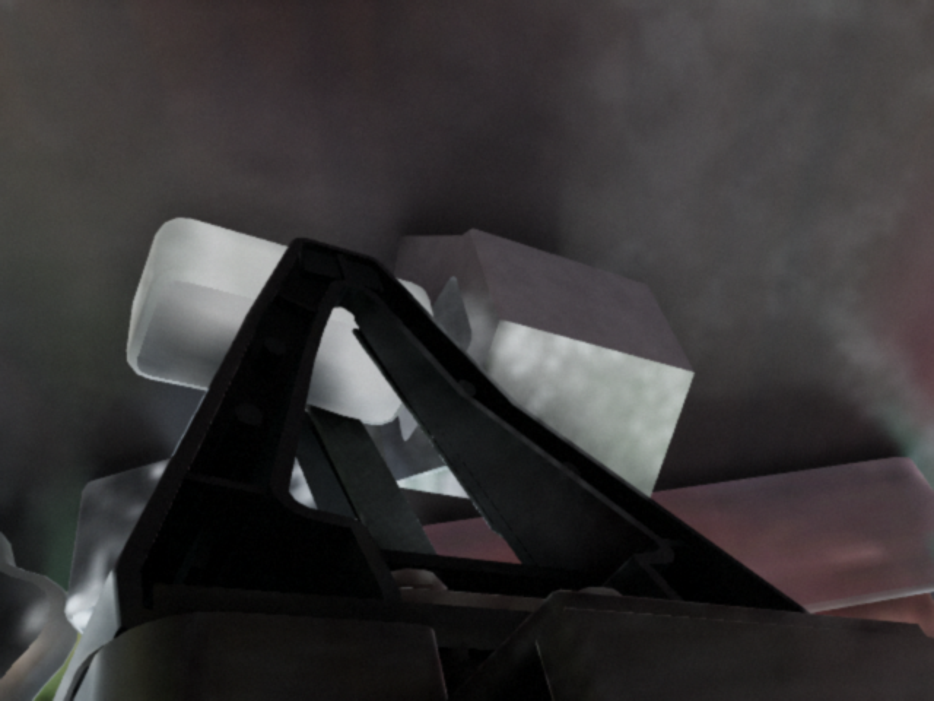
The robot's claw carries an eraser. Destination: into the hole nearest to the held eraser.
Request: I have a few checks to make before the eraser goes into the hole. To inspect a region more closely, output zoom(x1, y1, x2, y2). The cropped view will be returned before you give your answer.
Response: zoom(150, 140, 610, 600)
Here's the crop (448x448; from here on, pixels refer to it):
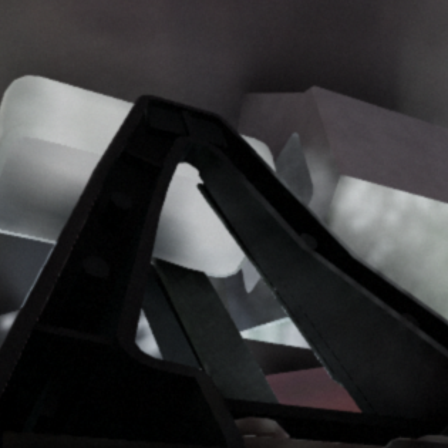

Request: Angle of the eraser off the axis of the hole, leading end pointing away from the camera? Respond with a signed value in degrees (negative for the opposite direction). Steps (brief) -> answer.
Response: If it were straight, the eraser would be seen about 66° from end-on
It's seen about 67° from end-on
Its rear end leans 67 - 66 = 1° farther from the camera, so its leading end points closer to the camera
So: -1

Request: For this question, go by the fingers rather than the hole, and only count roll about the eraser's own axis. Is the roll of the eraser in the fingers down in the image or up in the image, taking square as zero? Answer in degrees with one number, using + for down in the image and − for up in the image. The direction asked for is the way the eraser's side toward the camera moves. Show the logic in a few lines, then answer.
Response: Across its leading end, its midline runs from (233, 251) to (283, 174)
Square in the fingers, that would run from (233, 252) to (282, 173)
So it's rolled about 1° down in the image
So: 1

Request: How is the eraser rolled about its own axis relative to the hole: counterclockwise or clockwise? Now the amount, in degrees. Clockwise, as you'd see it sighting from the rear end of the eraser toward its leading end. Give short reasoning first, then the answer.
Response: Across its leading end, its midline runs from (233, 251) to (283, 174)
Matched to the hole, that would run from (233, 252) to (282, 173)
So it's rolled about 1° clockwise
So: 1 degree clockwise

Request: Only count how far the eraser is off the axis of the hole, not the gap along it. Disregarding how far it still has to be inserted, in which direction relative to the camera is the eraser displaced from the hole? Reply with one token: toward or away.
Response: away

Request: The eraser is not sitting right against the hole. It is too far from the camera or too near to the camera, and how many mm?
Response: Too far from the camera, by 4.0 mm.
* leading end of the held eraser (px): (257, 214)
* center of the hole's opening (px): (271, 213)
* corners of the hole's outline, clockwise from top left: (296, 127), (315, 194), (247, 297), (234, 229)
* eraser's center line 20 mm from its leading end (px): (141, 186)
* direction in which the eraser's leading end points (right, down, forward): [0.87, 0.22, 0.45]
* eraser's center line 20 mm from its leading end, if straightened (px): (141, 187)
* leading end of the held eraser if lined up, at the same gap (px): (268, 212)
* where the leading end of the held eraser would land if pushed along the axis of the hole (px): (260, 215)
